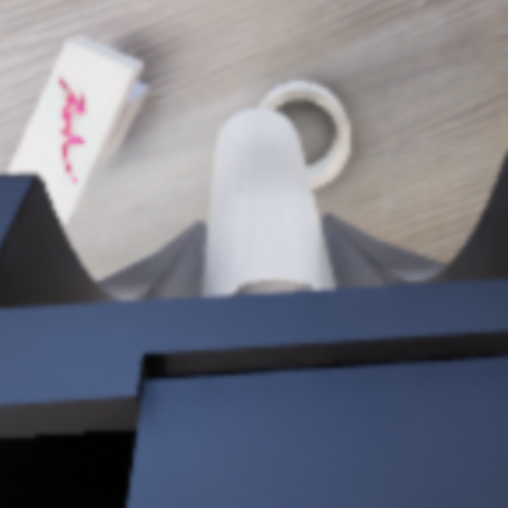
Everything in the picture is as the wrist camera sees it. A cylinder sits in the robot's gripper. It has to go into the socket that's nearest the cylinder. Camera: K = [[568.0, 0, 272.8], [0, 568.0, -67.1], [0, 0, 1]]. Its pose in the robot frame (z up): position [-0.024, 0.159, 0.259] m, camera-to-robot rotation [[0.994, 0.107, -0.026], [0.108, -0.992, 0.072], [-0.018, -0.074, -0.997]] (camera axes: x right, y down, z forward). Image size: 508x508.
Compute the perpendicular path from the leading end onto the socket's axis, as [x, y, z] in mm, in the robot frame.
[16.6, -5.0, 0.0]
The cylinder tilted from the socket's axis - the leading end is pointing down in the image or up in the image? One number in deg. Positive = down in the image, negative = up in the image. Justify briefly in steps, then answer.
Leading end at (258, 149)
50 mm back along its center line: (263, 230)
If it were straight, that would be at (249, 206)
The difference has a component of 24.7 px down in the image
At about 3.88 px/mm, that's 24.7 / 3.88 = 6.4 mm
Its back end leans asin(6.4 / 50) = 7° that way, so its leading end points up in the image
=> -7
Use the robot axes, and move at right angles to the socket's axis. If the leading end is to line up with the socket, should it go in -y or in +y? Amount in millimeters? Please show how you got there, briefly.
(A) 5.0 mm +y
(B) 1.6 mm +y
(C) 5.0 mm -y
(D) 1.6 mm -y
Move right ≈ 16.0 mm, along [0.99, 0.11, 0.00]
Move down in the image ≈ 6.8 mm, along [0.11, -0.99, 0.00]
y: 16.0 × 0.11 + 6.8 × -0.99 = -5.0 mm
=> C
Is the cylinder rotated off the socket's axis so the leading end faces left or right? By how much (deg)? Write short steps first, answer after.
Leading end at (258, 149)
50 mm back along its center line: (263, 230)
If it were straight, that would be at (249, 206)
The difference has a component of 13.7 px right
At about 3.75 px/mm, that's 13.7 / 3.75 = 3.7 mm
Its back end leans asin(3.7 / 50) = 4° that way, so its leading end points left
=> left, 4°
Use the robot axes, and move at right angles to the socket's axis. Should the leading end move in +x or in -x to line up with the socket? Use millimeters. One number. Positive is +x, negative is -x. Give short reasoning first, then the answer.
Move right ≈ 16.0 mm, along [0.99, 0.11, 0.00]
Move down in the image ≈ 6.8 mm, along [0.11, -0.99, 0.00]
x: 16.0 × 0.99 + 6.8 × 0.11 = 16.6 mm
=> 16.6
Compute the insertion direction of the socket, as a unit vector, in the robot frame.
[0.00, 0.00, -1.00]
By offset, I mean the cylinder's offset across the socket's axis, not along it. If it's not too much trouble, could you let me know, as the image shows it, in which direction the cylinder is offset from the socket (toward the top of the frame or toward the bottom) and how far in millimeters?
Toward the top of the frame, 6.8 mm
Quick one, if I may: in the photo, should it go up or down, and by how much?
Down, 6.8 mm
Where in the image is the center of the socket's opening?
(300, 139)
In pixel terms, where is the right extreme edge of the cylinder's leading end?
(300, 148)
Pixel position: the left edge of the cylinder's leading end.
(215, 150)
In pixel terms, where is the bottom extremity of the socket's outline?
(300, 180)
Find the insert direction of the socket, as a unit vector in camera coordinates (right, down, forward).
[0.02, 0.07, 1.00]
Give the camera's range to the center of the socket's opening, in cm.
25.3 cm
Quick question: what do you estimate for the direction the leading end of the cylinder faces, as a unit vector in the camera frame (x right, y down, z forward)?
[-0.05, -0.05, 1.00]
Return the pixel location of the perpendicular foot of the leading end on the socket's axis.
(303, 169)
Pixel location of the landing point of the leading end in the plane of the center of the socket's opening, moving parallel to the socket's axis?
(262, 122)
